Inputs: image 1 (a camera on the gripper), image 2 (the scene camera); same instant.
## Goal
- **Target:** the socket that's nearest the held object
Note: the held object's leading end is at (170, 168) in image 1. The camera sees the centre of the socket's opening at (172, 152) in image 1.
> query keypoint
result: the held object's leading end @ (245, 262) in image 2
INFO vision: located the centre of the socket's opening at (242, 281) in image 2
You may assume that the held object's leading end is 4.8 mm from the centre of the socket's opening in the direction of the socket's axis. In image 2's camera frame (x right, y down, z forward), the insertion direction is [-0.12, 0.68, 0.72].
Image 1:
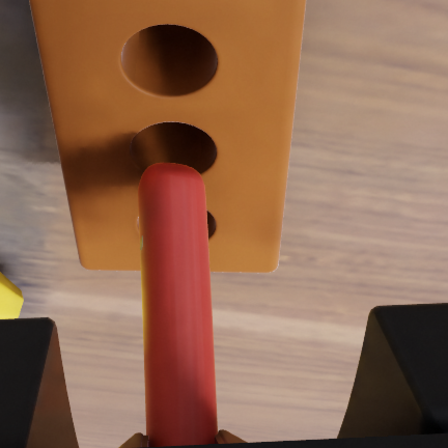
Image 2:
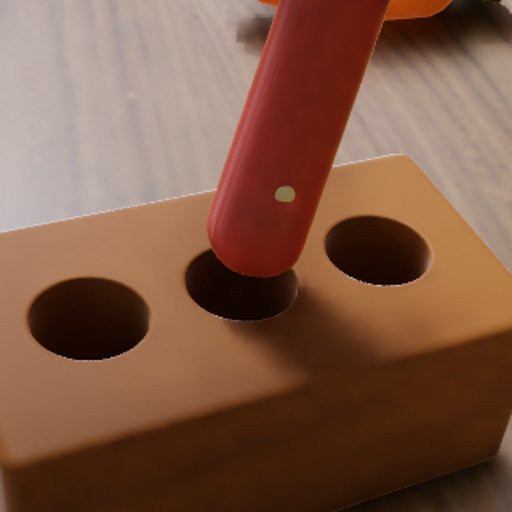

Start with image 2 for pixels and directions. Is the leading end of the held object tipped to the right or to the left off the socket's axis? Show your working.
Leading end at (245, 262)
30 mm back along its center line: (301, 113)
If it were straight, that would be at (257, 115)
The difference has a component of 44.4 px to the right
At about 6.39 px/mm, that's 44.4 / 6.39 = 6.9 mm
Its tail end leans asin(6.9 / 30) = 13° that way, so its leading end points to the left
Answer: left
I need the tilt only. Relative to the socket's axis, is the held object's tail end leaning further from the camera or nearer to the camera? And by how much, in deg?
further, 7°
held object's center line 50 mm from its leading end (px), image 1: (161, 402)
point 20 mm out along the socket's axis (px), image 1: (169, 222)
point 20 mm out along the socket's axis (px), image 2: (249, 191)
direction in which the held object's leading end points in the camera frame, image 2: [-0.35, 0.72, 0.60]
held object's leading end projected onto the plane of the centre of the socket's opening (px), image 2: (243, 283)
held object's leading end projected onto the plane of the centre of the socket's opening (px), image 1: (171, 152)
